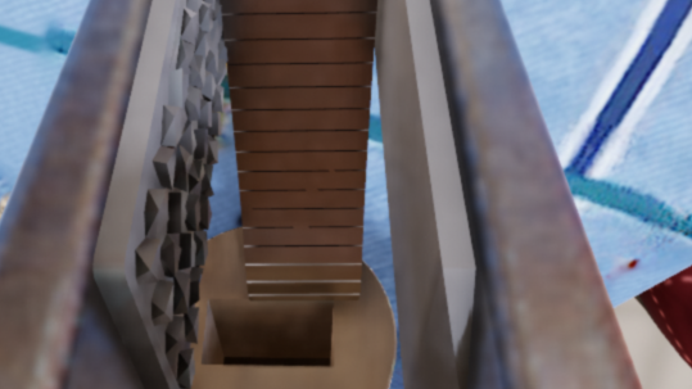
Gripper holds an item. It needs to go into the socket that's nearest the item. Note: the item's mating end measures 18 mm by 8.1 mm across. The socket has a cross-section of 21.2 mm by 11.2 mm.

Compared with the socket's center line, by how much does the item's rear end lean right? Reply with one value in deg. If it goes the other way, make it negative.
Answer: +1

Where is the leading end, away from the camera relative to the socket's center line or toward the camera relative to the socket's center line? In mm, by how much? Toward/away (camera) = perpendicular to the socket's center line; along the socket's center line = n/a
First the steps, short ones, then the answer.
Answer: Leading end at [304, 294], socket at [269, 331]
Gap along the axis ≈ 0.1 mm
Pushed straight in, it lands at [304, 294]
Its miss has a component of 34.2 px away from the camera
Scale that way ≈ 5.68 px/mm
Offset = 34.2 / 5.68 = 6.0 mm
Answer: 6.0 mm away

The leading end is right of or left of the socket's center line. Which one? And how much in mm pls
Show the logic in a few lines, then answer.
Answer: Leading end at [304, 294], socket at [269, 331]
Gap along the axis ≈ 0.1 mm
Pushed straight in, it lands at [304, 294]
Its miss has a component of 37.7 px right
Scale that way ≈ 6.02 px/mm
Offset = 37.7 / 6.02 = 6.3 mm
Answer: 6.3 mm right

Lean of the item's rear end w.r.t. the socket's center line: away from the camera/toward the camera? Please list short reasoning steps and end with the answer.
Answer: Leading end at [304, 294]
50 mm back along its center line: [299, 38]
If it were straight, that would be at [299, 102]
The difference has a component of 72.0 px away from the camera
At about 6.19 px/mm, that's 72.0 / 6.19 = 11.6 mm
Its rear end leans asin(11.6 / 50) = 13° that way, so its leading end points toward the camera
Answer: away
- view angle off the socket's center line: 22°
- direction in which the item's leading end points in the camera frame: [0.02, 0.78, 0.63]
